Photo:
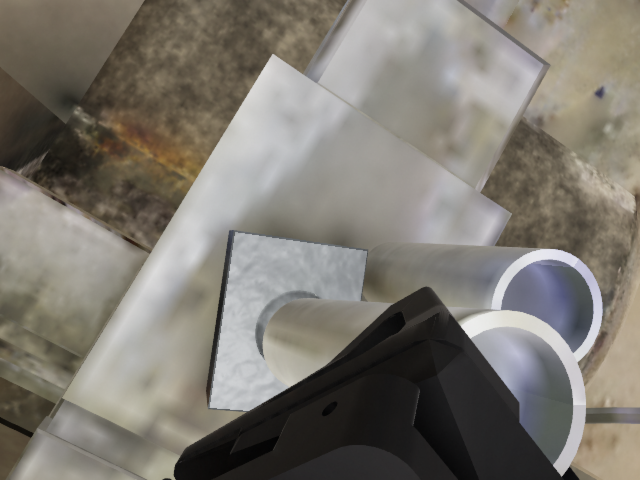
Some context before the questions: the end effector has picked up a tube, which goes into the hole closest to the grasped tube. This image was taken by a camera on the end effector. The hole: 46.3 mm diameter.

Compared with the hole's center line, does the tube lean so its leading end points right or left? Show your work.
Leading end at [306, 343]
30 mm back along its center line: [325, 349]
If it were straight, that would be at [319, 355]
The difference has a component of 5.9 px right
At about 2.14 px/mm, that's 5.9 / 2.14 = 2.8 mm
Its tail end leans asin(2.8 / 30) = 5° that way, so its leading end points left
=> left
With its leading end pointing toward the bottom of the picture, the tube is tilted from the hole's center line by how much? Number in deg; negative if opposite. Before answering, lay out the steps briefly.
Leading end at [306, 343]
30 mm back along its center line: [325, 349]
If it were straight, that would be at [319, 355]
The difference has a component of 5.9 px toward the top of the picture
At about 2.19 px/mm, that's 5.9 / 2.19 = 2.7 mm
Its tail end leans asin(2.7 / 30) = 5° that way, so its leading end points toward the bottom of the picture
=> 5
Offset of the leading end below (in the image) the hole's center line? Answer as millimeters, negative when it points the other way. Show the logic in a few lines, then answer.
Leading end at [306, 343], hole at [297, 332]
Gap along the axis ≈ 29.3 mm
Pushed straight in, it lands at [296, 333]
Its miss has a component of 1.3 px toward the bottom of the picture
Scale that way ≈ 1.8 px/mm
Offset = 1.3 / 1.8 = 0.7 mm
=> 0.7
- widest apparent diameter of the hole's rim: 85 px
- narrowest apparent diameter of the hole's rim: 81 px
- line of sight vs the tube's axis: 17°
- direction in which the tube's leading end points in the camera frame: [-0.31, 0.08, 0.95]
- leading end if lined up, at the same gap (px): [307, 341]
